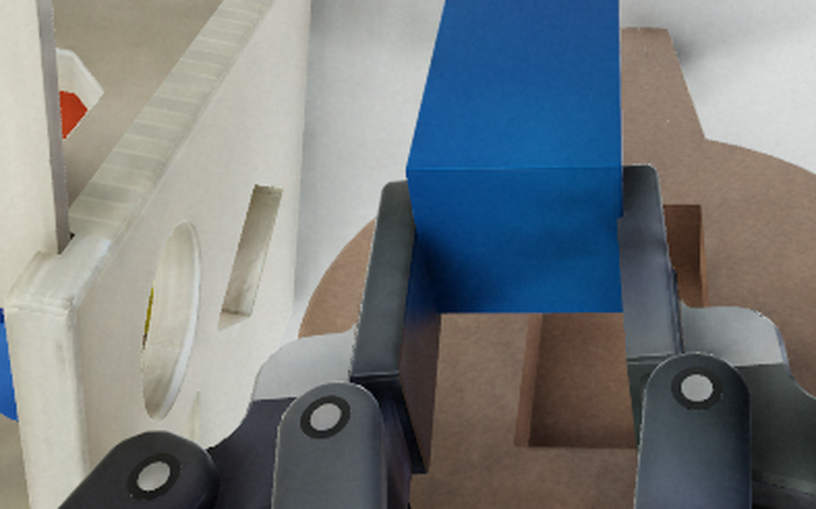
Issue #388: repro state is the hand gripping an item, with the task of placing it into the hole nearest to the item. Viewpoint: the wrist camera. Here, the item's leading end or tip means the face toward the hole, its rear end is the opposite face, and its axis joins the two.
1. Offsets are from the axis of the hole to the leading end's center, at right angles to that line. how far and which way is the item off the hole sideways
13.0 mm left

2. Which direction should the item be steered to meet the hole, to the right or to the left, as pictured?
It should be steered to the right.

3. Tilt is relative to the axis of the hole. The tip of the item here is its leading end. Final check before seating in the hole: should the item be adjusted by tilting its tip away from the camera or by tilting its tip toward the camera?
It should be adjusted by tilting its tip 6° toward the camera.

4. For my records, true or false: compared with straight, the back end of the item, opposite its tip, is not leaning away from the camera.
True

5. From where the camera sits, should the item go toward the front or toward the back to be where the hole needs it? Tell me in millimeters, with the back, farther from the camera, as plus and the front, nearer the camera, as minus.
-2.2 mm

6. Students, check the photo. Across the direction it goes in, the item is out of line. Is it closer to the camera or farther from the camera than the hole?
Farther
